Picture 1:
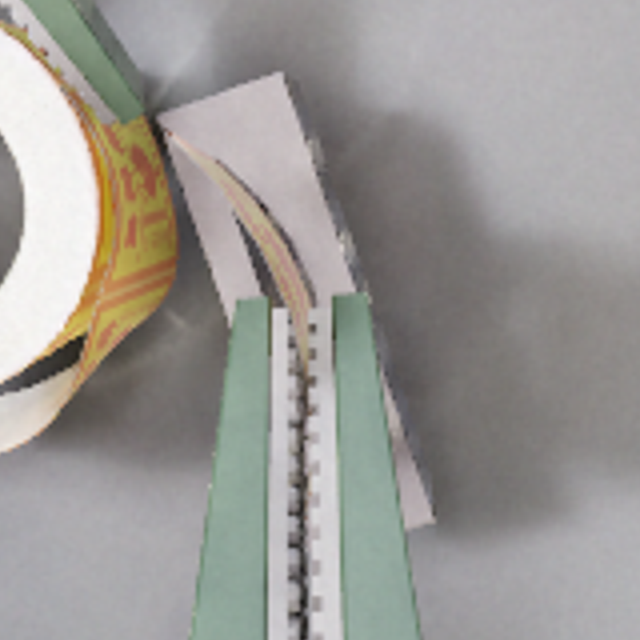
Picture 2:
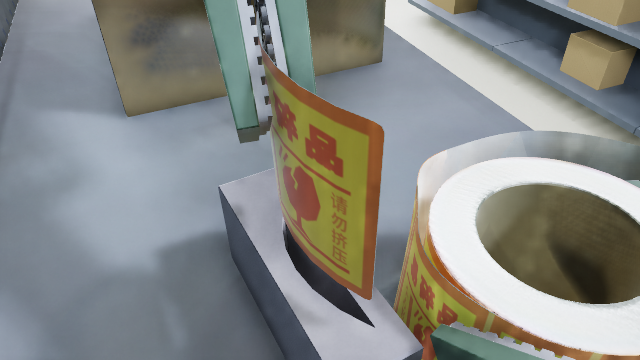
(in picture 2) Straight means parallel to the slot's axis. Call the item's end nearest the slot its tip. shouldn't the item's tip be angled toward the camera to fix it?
yes
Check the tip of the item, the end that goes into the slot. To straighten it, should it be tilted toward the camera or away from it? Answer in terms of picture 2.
Toward the camera
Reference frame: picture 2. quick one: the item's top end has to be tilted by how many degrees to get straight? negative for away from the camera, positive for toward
-5.2°
